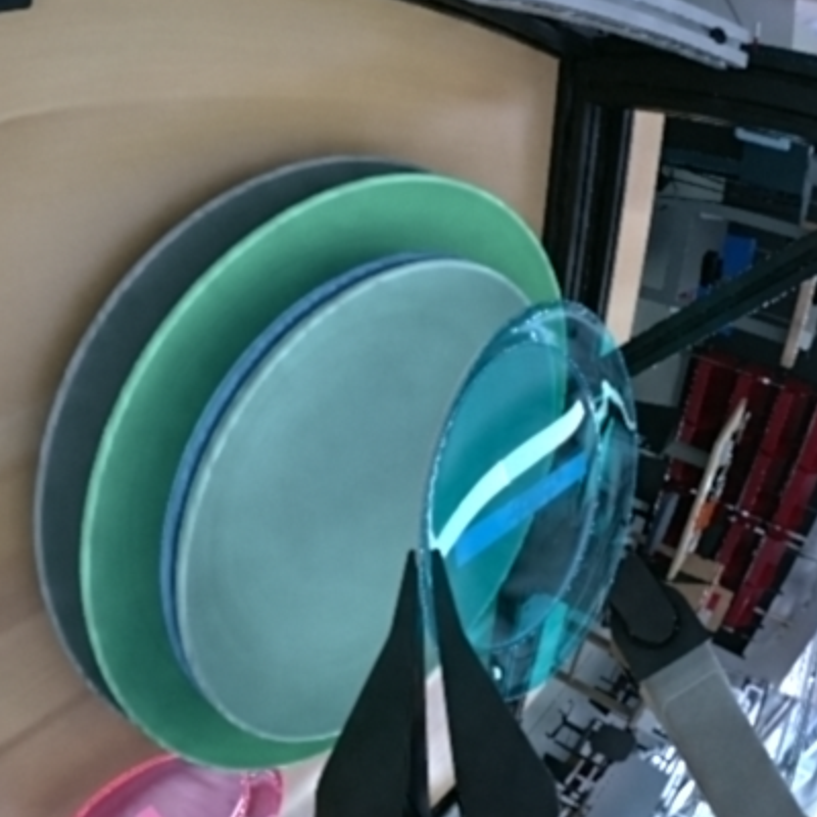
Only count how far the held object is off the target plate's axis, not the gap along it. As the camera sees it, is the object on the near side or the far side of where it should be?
the far side

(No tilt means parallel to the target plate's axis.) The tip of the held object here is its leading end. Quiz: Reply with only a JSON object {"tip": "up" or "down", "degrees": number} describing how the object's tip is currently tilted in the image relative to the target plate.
{"tip": "down", "degrees": 11}

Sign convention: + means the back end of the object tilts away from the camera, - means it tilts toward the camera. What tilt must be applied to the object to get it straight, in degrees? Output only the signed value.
+11

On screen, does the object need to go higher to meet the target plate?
No

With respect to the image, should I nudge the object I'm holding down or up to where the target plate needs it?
down

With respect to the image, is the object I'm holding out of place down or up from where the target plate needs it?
up
